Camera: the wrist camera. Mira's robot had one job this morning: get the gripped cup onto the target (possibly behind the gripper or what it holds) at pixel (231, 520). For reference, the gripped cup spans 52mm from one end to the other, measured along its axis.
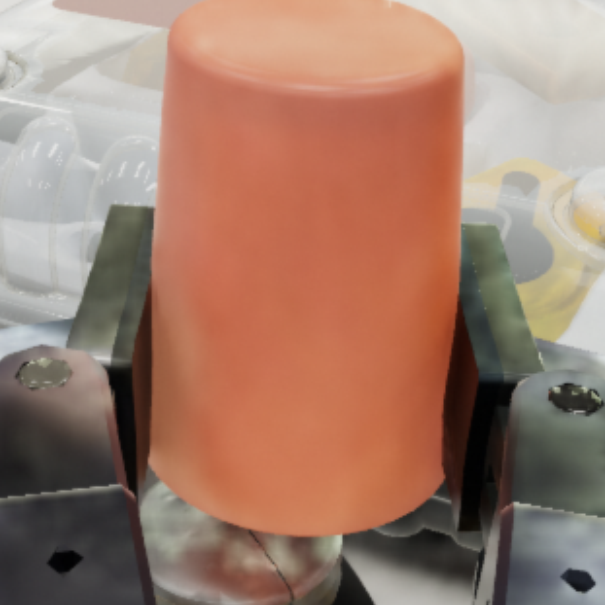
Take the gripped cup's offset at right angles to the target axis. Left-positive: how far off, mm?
-8 mm
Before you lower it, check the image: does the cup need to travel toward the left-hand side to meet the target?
Yes
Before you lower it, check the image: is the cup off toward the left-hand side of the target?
No
